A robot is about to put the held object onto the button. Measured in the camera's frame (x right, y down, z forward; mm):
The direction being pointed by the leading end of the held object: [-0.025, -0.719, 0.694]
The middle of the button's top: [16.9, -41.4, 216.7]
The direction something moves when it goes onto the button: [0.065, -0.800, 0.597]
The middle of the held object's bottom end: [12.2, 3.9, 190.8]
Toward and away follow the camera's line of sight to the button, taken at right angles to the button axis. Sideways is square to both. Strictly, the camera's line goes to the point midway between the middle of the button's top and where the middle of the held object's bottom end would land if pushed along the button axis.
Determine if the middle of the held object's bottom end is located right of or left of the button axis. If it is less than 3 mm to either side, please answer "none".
none
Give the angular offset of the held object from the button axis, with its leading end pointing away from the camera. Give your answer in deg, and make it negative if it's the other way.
7
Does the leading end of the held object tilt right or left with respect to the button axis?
left
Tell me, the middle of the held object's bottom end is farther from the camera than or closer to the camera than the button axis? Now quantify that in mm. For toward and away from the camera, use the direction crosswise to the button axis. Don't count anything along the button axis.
farther, 6.3 mm
